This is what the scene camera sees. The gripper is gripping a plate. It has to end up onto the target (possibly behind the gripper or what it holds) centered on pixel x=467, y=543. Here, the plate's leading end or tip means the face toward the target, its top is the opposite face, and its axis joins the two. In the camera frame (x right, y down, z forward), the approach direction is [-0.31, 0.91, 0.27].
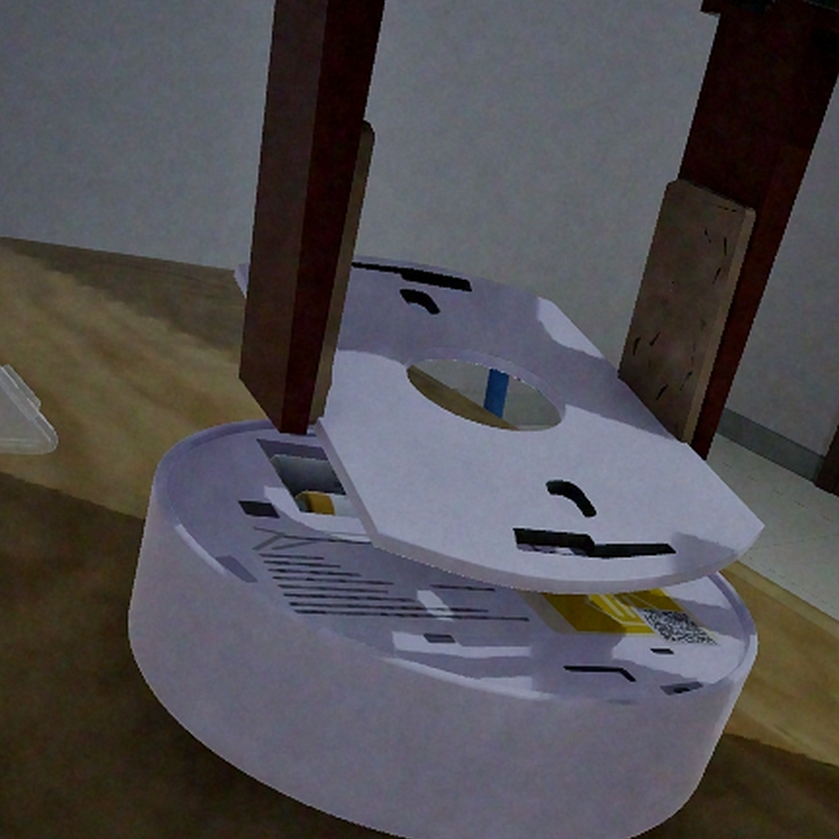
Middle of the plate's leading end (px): (481, 401)
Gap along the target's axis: 23.4 mm
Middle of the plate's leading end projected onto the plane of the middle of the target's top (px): (438, 538)
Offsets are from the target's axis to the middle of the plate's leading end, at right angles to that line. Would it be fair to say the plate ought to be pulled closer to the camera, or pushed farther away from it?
pushed
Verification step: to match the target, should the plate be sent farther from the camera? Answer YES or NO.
YES
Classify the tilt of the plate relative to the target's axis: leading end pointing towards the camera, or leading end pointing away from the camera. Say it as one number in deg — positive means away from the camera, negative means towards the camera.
+11
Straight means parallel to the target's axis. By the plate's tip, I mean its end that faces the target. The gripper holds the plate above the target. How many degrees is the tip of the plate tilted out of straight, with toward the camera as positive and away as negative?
-11°
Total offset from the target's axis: 4.8 mm
